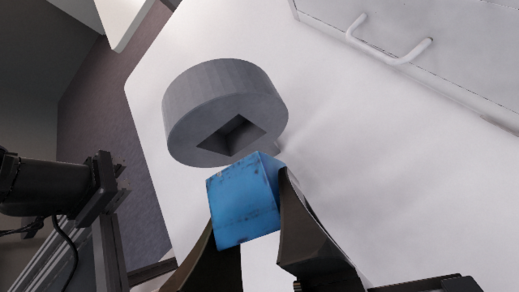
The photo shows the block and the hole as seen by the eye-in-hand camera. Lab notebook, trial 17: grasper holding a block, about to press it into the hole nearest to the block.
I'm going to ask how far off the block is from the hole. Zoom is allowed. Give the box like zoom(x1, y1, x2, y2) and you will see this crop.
zoom(90, 20, 350, 280)
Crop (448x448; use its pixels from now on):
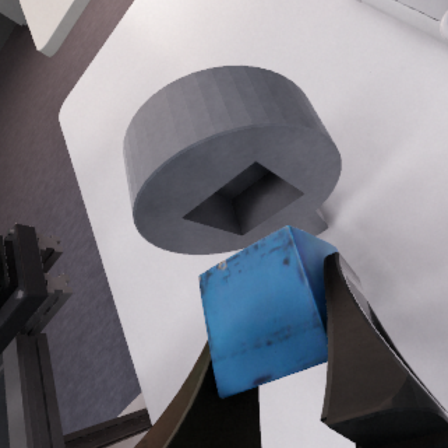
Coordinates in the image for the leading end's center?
(272,259)
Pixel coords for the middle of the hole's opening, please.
(248,205)
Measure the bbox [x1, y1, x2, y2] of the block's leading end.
[196, 222, 336, 283]
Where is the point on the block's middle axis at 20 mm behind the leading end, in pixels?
(284,299)
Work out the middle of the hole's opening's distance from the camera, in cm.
17.5 cm
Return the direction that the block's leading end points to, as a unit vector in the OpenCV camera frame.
[-0.30, -0.85, 0.44]
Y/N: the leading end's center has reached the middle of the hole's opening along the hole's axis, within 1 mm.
No
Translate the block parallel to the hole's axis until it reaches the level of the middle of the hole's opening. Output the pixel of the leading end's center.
(247,193)
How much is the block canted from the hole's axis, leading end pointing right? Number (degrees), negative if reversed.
4
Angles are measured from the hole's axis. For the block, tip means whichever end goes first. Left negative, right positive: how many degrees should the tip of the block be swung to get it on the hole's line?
-4°
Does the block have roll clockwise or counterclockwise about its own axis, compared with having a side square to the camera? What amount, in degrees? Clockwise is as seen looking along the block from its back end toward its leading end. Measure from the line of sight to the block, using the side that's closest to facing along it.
29° counterclockwise
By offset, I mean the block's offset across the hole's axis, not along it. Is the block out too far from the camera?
No
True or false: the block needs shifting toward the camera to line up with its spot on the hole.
False
